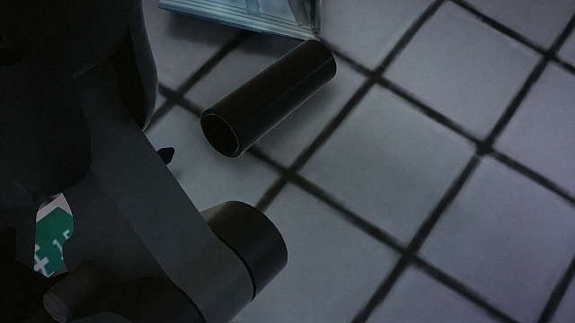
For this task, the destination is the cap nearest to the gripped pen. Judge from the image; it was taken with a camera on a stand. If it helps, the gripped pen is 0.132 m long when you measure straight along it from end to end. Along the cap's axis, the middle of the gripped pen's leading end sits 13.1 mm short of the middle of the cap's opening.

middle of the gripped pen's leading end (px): [172, 149]
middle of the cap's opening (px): [220, 134]
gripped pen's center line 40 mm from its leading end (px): [62, 234]
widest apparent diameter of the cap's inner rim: 46 px
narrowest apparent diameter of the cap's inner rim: 23 px
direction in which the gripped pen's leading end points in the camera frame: [0.56, -0.50, 0.66]
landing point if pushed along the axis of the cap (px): [207, 123]
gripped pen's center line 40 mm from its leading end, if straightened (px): [53, 238]

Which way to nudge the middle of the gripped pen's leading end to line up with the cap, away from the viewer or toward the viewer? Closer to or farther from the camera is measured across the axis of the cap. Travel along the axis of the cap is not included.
toward

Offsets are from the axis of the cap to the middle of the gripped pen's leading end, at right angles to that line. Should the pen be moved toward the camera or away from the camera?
toward the camera

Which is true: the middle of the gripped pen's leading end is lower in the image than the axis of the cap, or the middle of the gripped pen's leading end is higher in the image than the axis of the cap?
higher

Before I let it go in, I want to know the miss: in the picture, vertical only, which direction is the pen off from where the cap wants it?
Up

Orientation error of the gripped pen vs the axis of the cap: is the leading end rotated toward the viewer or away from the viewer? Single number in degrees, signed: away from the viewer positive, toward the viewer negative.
8

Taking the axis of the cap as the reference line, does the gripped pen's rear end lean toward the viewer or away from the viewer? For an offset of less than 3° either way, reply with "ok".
toward
